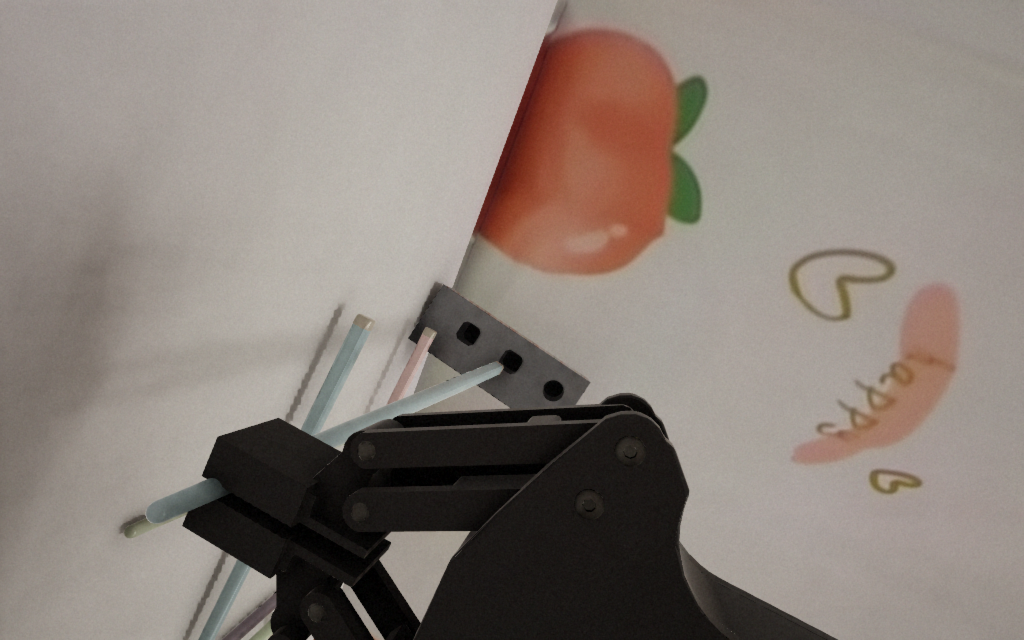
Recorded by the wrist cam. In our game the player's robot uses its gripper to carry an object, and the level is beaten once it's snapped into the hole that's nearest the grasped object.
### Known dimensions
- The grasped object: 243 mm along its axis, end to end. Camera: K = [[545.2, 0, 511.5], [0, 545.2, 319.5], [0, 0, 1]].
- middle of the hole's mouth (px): (510, 362)
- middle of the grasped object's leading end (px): (497, 367)
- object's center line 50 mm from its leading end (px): (475, 377)
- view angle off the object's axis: 14°
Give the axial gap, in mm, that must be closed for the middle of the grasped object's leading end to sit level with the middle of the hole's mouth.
Unclear when looking along the axis: about 0 to 27 mm. A side view would help.
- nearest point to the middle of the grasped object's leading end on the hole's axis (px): (509, 362)
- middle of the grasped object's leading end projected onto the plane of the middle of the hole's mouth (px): (498, 367)
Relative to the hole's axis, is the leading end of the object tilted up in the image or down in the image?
up
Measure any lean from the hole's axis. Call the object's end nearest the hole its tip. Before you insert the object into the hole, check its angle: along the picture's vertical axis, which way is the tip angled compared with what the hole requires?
Up
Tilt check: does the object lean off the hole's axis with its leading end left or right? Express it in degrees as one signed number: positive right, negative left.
6
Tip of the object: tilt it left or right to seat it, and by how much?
Left by 6°
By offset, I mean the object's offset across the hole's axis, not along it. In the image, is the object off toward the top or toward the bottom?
Bottom
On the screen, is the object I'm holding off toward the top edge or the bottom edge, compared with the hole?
bottom
